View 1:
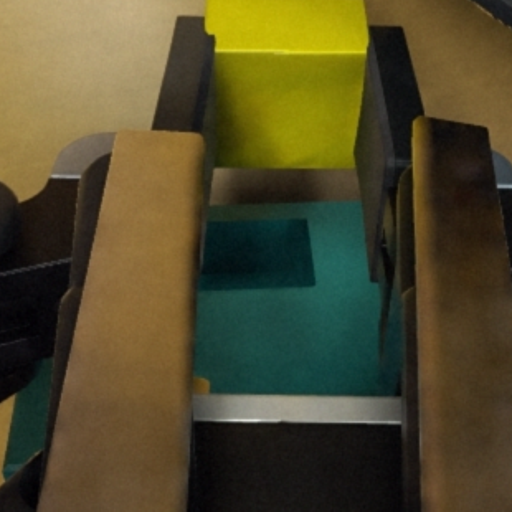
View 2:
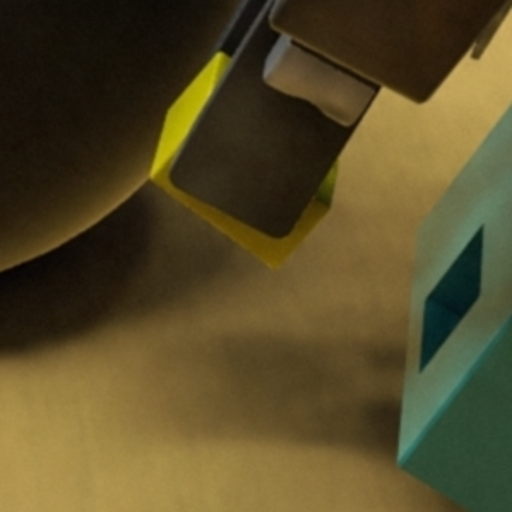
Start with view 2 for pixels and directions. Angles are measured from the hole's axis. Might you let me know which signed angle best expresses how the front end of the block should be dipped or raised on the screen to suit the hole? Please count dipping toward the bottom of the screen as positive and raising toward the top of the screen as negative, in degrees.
-4°

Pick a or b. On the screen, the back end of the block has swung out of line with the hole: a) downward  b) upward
b

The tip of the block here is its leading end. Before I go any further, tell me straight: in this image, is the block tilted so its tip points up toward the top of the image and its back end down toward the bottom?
No

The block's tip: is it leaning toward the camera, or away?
away

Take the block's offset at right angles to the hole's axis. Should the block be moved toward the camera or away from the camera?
toward the camera
